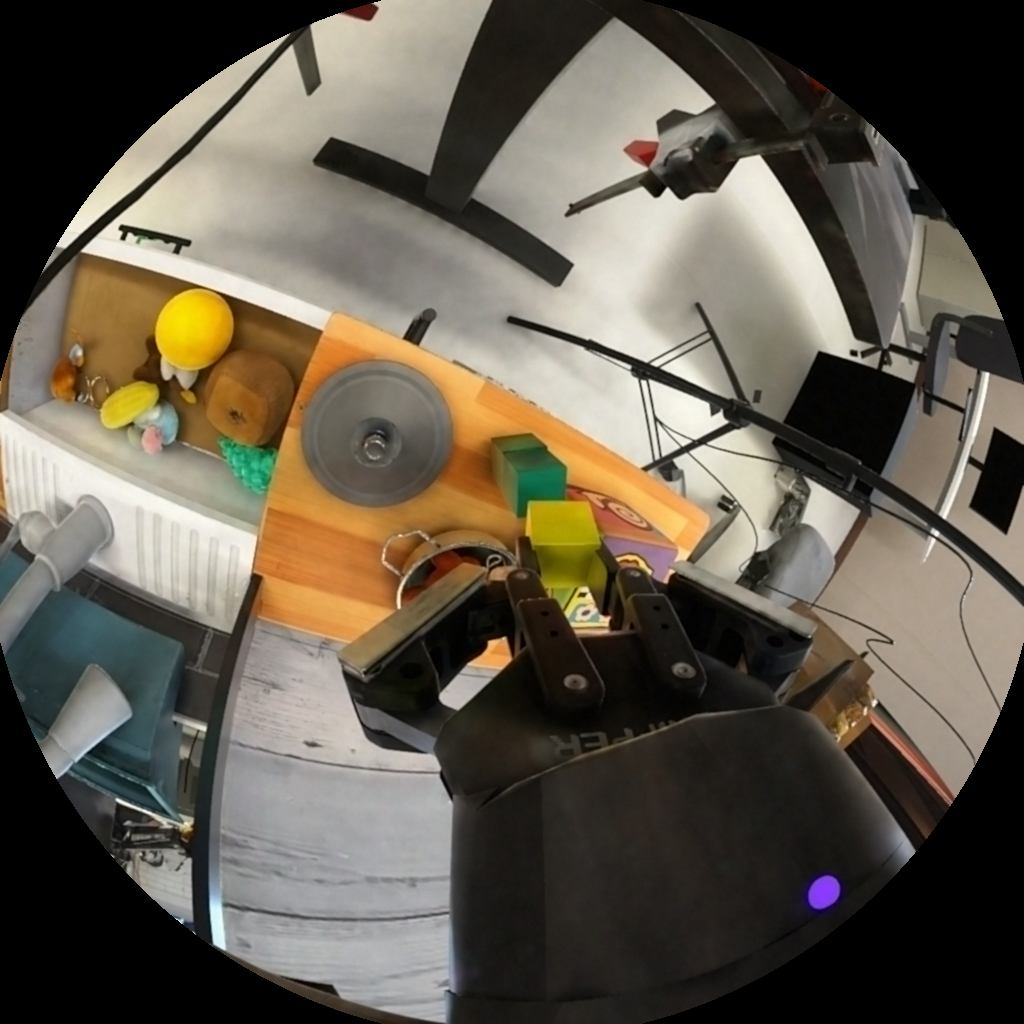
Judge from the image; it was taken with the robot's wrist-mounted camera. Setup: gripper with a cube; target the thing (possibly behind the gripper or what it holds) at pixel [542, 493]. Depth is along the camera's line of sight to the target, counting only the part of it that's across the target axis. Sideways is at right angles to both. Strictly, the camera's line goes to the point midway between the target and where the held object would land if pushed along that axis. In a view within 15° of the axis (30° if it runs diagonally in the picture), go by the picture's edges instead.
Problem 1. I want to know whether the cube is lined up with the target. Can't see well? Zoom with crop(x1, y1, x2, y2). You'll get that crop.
crop(450, 440, 610, 600)
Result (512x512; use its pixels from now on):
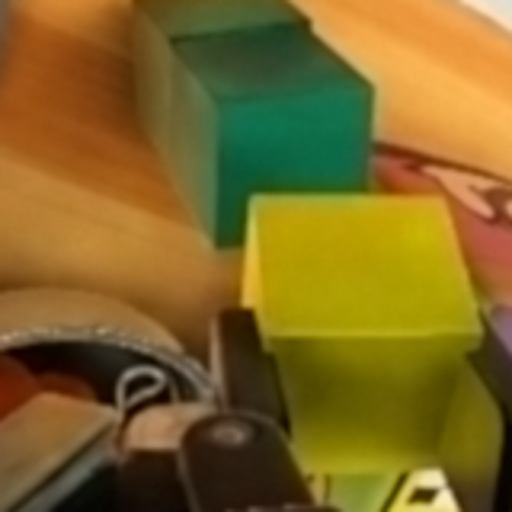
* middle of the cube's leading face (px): (337, 269)
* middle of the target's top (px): (296, 169)
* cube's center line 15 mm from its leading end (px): (349, 339)
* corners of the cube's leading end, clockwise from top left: (251, 194), (444, 197), (412, 335), (238, 335)
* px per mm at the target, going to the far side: 4.7
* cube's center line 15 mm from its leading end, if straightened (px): (377, 321)
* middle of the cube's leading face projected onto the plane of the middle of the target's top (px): (273, 188)
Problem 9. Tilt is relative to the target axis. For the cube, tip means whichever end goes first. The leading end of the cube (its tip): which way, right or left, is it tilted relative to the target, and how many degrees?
Right, 19°
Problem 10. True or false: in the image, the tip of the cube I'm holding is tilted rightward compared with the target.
True
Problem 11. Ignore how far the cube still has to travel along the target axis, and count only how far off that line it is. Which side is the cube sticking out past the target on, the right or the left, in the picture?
left
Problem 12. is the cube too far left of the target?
yes
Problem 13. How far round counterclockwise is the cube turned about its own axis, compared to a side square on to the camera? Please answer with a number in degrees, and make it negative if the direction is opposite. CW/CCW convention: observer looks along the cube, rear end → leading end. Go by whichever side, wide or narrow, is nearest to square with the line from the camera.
-14
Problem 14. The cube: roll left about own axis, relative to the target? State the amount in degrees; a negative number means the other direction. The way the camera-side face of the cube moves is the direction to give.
0
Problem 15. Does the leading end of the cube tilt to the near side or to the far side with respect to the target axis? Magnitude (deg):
0 degrees
